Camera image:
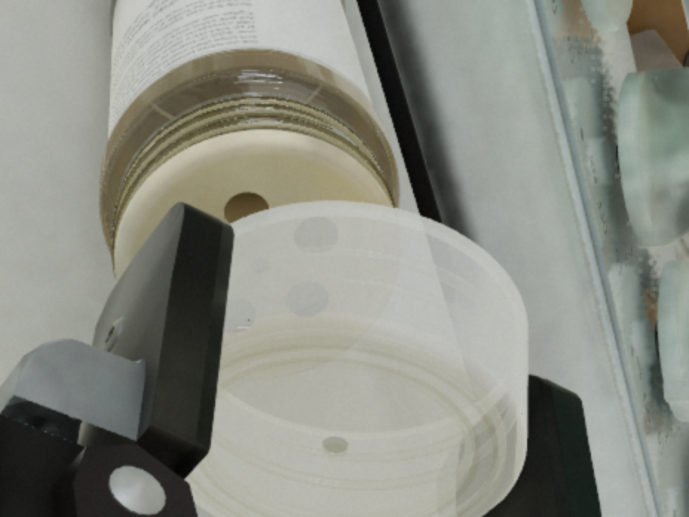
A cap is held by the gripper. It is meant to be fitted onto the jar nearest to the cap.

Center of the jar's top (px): (260, 266)
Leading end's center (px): (348, 327)
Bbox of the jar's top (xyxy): [114, 139, 401, 384]
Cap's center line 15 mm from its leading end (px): (337, 427)
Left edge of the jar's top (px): (115, 291)
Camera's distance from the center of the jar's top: 21.4 cm
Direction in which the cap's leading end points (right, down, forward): [0.05, -0.67, 0.74]
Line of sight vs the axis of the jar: 31°
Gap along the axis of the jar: 25.7 mm
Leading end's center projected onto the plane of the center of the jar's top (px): (327, 223)
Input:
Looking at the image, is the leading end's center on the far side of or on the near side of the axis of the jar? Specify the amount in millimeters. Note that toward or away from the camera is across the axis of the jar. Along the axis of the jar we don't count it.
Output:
Near side, 4.9 mm
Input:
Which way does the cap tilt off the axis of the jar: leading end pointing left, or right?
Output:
Right
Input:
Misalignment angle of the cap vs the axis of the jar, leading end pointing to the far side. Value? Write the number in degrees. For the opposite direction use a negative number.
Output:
-15
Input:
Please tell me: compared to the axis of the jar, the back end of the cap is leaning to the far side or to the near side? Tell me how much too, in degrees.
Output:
Far side, 15°
